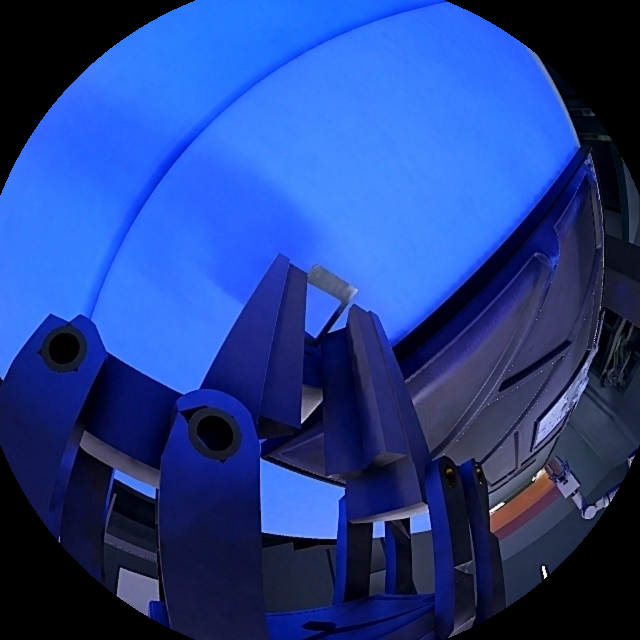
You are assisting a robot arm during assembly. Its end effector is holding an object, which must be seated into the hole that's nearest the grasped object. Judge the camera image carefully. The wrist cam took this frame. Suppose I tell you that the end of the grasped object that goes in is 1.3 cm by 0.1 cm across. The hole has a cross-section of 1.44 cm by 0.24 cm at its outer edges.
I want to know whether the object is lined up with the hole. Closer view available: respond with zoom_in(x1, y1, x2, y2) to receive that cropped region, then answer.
zoom_in(250, 270, 370, 390)
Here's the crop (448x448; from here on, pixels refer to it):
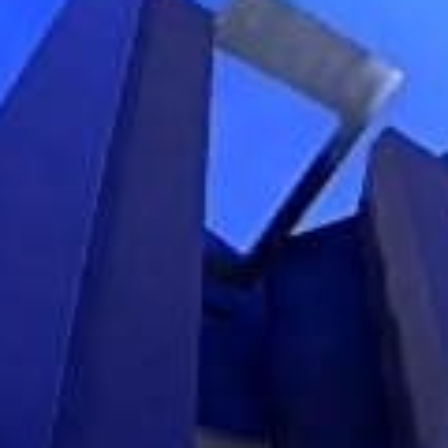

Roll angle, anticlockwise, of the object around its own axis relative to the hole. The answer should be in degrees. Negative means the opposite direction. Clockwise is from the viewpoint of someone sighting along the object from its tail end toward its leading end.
18

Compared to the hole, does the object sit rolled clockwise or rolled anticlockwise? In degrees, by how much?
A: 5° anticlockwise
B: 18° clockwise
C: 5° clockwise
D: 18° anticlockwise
D

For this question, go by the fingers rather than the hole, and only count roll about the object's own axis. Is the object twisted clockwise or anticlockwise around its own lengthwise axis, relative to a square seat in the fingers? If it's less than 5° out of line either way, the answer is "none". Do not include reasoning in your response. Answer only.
anticlockwise

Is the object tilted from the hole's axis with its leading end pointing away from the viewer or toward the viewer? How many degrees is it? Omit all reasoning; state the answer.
3° toward

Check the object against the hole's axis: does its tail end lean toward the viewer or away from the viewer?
away

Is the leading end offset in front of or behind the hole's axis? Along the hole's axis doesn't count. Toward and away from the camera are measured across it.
behind

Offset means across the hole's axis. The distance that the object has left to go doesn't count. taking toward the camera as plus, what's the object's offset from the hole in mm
-3 mm

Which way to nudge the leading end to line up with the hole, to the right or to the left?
left

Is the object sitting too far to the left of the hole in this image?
No

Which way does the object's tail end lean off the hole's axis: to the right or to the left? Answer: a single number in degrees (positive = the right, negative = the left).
0

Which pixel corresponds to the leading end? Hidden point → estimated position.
(201, 274)

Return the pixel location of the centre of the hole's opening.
(168, 288)

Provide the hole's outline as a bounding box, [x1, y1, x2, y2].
[107, 253, 227, 322]

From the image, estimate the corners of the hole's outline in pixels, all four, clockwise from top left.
(107, 253), (225, 310), (227, 322), (107, 265)

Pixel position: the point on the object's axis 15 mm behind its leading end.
(280, 160)

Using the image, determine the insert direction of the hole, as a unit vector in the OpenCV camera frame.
[-0.55, 0.78, 0.29]

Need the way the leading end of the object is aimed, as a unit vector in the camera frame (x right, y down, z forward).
[-0.56, 0.80, 0.24]

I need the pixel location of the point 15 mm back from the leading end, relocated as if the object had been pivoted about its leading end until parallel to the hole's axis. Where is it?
(279, 161)

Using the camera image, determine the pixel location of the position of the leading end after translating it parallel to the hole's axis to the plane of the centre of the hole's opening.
(189, 290)

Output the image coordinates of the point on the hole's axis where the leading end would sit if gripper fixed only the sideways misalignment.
(179, 272)
